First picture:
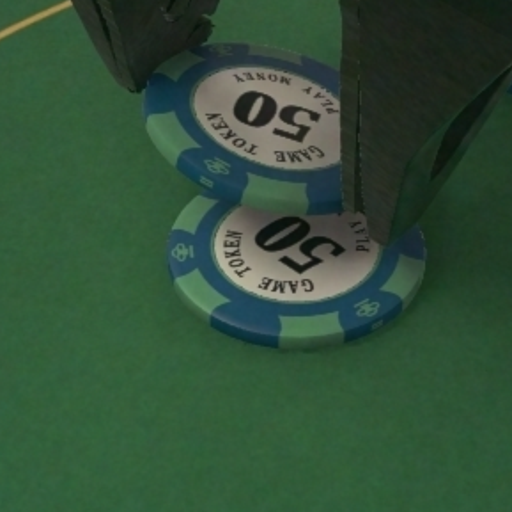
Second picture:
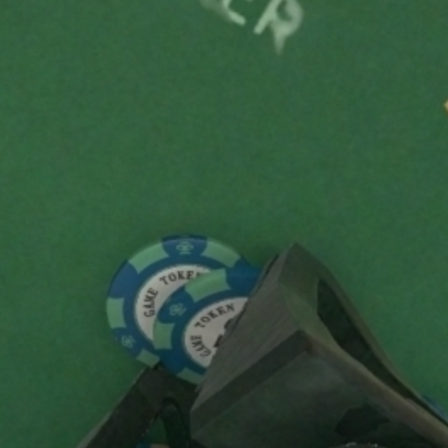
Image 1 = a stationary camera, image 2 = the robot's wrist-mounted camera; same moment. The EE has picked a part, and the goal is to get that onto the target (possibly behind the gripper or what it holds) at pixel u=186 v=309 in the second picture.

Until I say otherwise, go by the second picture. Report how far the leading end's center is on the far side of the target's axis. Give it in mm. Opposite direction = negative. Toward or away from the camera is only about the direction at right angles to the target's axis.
-1.1

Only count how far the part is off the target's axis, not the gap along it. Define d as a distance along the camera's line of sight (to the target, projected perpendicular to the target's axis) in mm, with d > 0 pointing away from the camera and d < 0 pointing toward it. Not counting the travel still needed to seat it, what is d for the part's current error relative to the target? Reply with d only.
-1.1

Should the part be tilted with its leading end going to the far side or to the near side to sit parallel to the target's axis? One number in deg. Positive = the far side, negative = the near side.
14

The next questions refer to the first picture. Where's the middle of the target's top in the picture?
(296, 243)

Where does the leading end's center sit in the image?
(271, 133)

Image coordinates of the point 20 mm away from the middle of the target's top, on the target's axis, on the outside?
(296, 140)

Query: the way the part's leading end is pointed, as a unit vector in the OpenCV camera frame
[-0.27, 0.74, 0.62]

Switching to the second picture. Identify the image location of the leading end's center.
(236, 326)

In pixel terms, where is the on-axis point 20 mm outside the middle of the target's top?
(191, 355)

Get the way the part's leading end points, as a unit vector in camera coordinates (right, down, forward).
[-0.15, -0.72, 0.68]

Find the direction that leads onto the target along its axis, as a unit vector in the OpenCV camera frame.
[-0.14, -0.54, 0.83]

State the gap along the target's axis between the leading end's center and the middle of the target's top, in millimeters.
12.8

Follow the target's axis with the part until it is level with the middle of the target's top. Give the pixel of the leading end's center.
(230, 298)

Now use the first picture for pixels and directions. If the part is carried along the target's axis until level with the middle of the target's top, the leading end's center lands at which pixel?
(271, 197)
